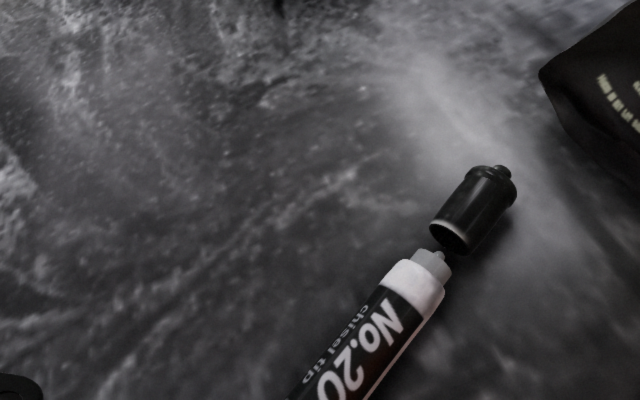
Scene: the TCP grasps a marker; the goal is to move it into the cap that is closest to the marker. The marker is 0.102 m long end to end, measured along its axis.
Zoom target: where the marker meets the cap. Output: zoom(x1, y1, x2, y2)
zoom(340, 170, 550, 380)
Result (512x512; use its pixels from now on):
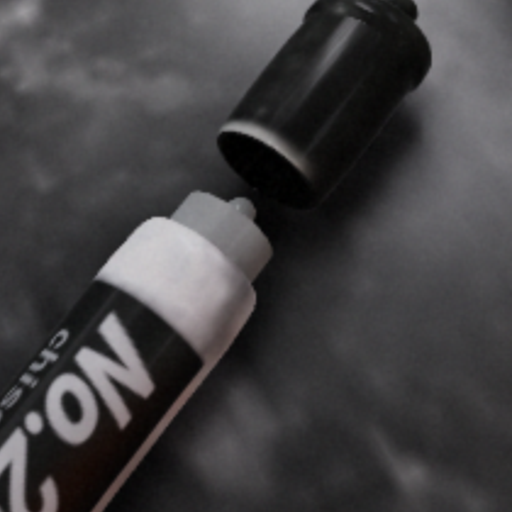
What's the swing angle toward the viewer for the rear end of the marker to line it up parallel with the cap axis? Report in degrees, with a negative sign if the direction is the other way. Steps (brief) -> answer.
If it were straight, the marker would be seen about 69° from end-on
It's seen about 68° from end-on
Its rear end leans 69 - 68 = 1° toward the viewer, so its leading end points away from the viewer
So: -1
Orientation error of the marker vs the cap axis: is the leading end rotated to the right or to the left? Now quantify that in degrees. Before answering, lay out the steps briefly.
Leading end at (248,201)
30 mm back along its center line: (103,384)
If it were straight, that would be at (104,385)
The difference has a component of 1.7 px to the left
At about 8.7 px/mm, that's 1.7 / 8.7 = 0.2 mm
Its rear end leans asin(0.2 / 30) = 0° that way
So: 0 degrees
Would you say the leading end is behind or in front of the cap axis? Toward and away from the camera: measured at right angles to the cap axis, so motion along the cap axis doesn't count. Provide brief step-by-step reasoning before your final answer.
Leading end at (248,201), cap at (265,171)
Gap along the axis ≈ 4.0 mm
Pushed straight in, it lands at (266,178)
Its miss has a component of 5.0 px away from the viewer
Scale that way ≈ 3.0 px/mm
Offset = 5.0 / 3.0 = 1.7 mm
So: behind
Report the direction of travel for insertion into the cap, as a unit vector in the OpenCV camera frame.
[0.65, -0.71, 0.28]
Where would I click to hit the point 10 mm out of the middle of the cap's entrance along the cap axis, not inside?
(219,229)
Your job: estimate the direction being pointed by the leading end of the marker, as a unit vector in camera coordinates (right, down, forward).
[0.66, -0.69, 0.30]
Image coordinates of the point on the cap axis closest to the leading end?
(247,194)
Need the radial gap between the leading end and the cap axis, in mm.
1.8 mm
